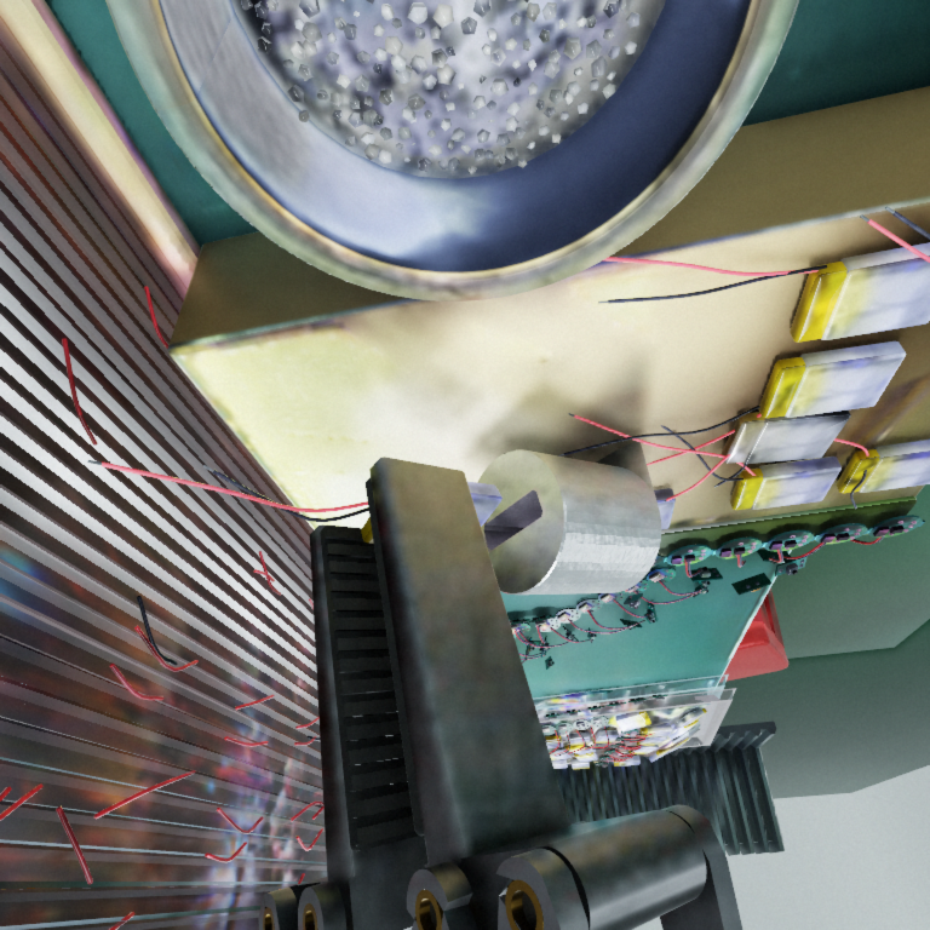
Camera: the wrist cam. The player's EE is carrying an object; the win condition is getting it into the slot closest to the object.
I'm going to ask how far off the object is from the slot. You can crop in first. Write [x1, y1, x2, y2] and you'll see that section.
[130, 300, 590, 760]
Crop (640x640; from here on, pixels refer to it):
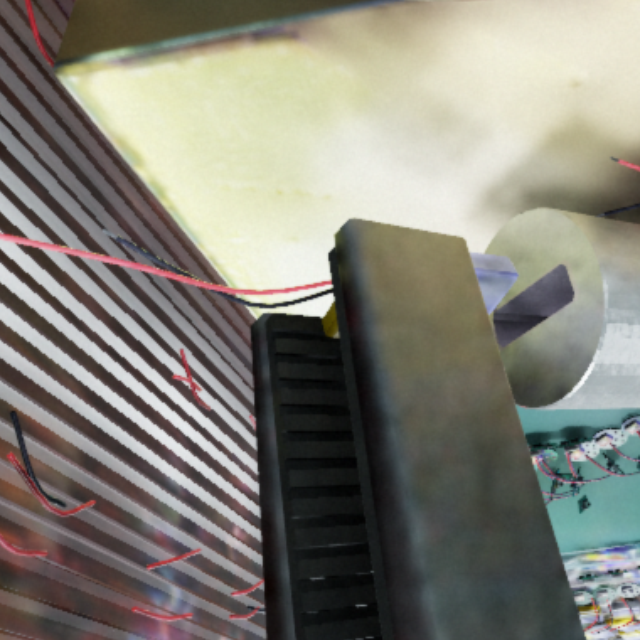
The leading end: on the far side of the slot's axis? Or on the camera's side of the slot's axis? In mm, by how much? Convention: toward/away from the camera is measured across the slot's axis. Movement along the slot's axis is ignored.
2.7 mm to the far side
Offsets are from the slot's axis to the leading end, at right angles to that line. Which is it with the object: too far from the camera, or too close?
Too far from the camera, 2.7 mm.
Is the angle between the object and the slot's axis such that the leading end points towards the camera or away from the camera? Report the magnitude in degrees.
0°
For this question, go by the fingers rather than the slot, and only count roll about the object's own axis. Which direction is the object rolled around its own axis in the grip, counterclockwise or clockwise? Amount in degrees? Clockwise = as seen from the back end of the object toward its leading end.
15° counterclockwise
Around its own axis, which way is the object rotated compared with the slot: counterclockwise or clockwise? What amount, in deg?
16° counterclockwise
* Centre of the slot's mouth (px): [531, 307]
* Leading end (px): [487, 303]
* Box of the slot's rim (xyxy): [491, 261, 576, 349]
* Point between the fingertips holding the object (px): [357, 299]
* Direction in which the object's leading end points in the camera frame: [0.79, 0.12, 0.61]
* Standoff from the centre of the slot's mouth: 8.2 mm
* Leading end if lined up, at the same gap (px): [496, 304]
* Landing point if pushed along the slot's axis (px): [521, 306]
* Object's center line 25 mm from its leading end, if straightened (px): [367, 293]
